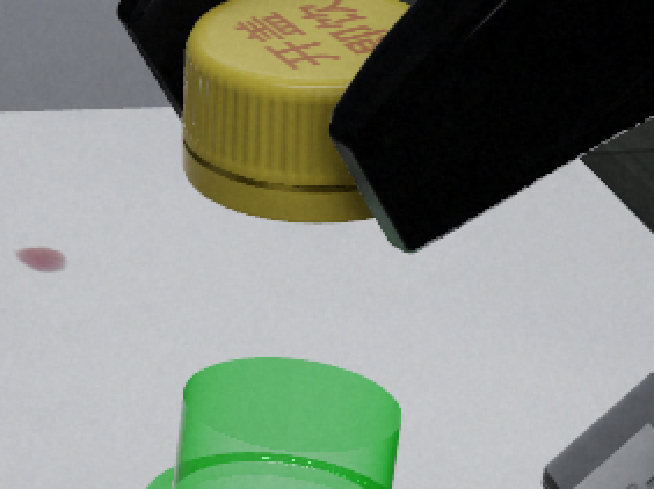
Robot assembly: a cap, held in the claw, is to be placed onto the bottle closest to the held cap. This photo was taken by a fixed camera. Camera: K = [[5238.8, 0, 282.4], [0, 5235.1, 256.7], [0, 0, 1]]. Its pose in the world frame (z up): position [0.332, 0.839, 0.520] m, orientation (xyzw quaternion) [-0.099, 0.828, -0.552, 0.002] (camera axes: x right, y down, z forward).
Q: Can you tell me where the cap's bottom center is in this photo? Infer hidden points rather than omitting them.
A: [314, 166]

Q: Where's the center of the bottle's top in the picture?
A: [292, 403]

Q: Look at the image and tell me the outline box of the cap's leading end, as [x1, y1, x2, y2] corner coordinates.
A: [181, 110, 447, 224]

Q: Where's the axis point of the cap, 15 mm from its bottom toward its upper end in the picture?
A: [316, 48]

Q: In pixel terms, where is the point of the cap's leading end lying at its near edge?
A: [308, 224]

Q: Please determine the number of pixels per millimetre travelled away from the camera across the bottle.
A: 3.5

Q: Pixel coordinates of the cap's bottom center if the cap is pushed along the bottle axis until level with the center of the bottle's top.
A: [286, 401]

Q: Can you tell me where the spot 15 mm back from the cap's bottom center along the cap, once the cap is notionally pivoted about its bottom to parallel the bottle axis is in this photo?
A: [328, 45]

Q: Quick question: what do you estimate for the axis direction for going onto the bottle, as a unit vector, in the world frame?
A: [0.00, 0.00, -1.00]

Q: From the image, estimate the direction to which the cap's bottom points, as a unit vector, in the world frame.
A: [-0.09, -0.07, -0.99]

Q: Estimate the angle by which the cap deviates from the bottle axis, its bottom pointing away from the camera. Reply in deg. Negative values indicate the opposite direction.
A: +3.6

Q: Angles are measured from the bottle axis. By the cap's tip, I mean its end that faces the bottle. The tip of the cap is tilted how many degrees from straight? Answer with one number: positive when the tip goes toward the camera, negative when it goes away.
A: -3.6°

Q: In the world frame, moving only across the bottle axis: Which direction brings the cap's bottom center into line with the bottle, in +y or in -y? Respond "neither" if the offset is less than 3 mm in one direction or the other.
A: neither

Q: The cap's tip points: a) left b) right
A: b

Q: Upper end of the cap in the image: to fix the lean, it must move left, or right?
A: right

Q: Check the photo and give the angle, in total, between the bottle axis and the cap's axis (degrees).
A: 6.5°
